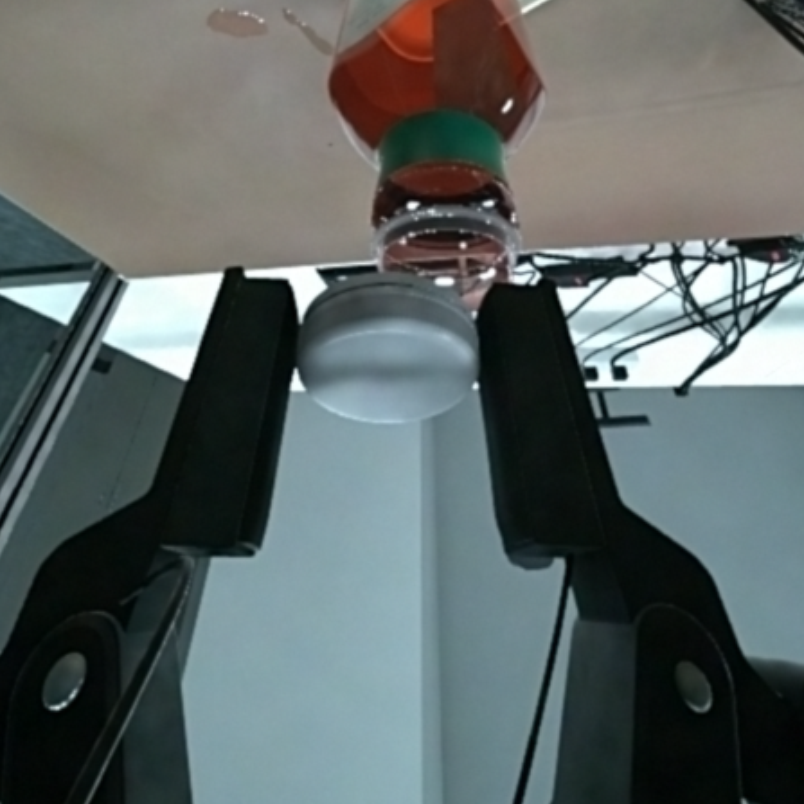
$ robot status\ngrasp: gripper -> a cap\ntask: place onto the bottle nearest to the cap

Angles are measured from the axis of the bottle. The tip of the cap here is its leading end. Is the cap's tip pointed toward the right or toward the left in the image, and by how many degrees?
Toward the left, 3°
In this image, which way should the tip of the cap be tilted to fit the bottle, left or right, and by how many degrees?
Right, 3 degrees
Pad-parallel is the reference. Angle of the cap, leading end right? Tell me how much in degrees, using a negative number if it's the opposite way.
0
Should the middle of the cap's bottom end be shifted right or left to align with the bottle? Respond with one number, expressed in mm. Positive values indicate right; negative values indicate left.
+14.1
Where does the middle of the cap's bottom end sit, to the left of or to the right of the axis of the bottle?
Left
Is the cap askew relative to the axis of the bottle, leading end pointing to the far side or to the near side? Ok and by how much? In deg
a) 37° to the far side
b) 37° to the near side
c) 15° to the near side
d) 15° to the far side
d
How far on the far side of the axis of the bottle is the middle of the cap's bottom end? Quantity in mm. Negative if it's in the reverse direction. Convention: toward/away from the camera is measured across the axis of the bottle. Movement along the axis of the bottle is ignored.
-5.2
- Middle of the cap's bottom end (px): (388, 330)
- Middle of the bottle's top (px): (446, 301)
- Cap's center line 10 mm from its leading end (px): (387, 372)
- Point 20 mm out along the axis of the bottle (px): (450, 387)
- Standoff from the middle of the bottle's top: 9.6 mm
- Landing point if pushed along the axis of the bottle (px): (389, 291)
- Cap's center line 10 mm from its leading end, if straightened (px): (386, 377)
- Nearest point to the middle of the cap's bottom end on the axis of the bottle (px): (448, 340)
